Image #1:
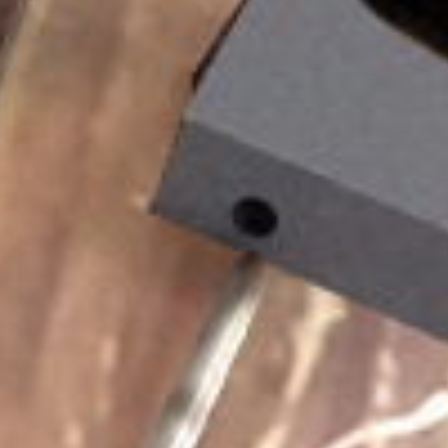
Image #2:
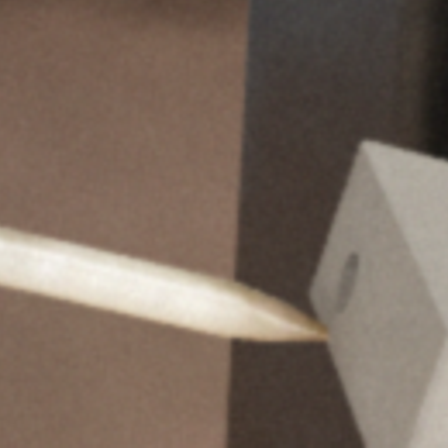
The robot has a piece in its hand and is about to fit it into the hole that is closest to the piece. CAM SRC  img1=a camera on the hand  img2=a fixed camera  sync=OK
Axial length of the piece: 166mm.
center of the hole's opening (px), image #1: (254, 217)
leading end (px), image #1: (258, 254)
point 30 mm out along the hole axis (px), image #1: (173, 384)
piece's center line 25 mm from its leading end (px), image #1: (191, 393)
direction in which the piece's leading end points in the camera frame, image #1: [0.35, -0.61, 0.72]
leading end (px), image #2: (326, 332)
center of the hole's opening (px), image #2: (347, 282)
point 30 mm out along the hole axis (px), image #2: (23, 201)
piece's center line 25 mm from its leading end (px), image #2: (55, 268)
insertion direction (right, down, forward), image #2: [0.92, 0.28, 0.27]
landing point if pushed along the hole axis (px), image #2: (335, 334)
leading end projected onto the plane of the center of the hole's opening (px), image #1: (260, 249)
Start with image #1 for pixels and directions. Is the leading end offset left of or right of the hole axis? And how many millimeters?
right, 2 mm
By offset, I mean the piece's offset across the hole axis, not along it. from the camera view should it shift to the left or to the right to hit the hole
to the left
